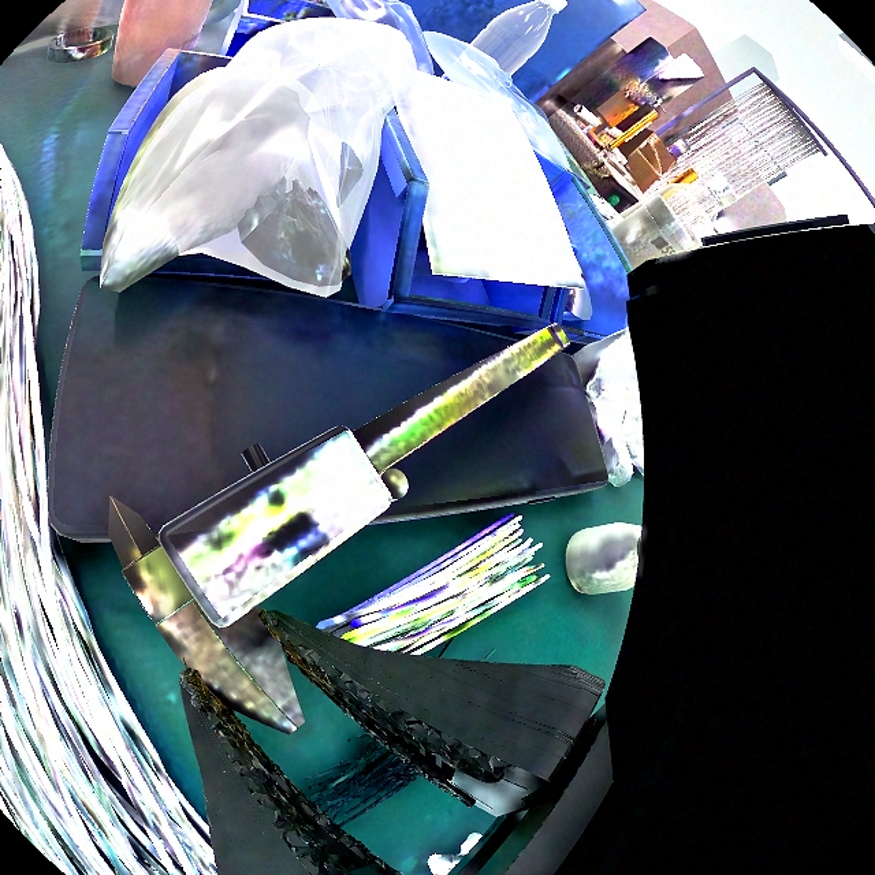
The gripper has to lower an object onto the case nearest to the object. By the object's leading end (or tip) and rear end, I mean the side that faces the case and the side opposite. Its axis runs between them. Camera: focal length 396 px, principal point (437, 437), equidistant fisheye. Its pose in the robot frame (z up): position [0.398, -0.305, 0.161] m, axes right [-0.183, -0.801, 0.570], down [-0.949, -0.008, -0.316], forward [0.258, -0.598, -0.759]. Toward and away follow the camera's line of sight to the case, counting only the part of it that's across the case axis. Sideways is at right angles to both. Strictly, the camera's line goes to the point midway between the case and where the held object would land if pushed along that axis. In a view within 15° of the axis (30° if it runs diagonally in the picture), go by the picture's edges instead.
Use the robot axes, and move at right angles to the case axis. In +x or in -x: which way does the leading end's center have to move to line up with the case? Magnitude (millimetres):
+x, 17 mm
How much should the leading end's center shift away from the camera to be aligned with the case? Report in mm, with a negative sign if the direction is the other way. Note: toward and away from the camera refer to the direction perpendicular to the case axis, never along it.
+14
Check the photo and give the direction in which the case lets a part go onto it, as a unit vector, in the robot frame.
[0.00, 0.00, -1.00]
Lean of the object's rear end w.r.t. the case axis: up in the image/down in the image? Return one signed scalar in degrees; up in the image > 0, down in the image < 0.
0
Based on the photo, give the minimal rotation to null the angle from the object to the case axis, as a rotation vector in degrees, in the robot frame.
[0, 0, 0]
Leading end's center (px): (447, 416)
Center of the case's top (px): (419, 401)
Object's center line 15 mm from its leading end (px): (472, 402)
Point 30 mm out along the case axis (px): (459, 372)
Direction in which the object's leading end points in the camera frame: [-0.57, 0.32, 0.76]
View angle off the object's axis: 44°
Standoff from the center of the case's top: 24 mm
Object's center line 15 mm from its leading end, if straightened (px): (472, 402)
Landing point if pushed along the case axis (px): (415, 436)
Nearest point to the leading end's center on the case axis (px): (450, 378)
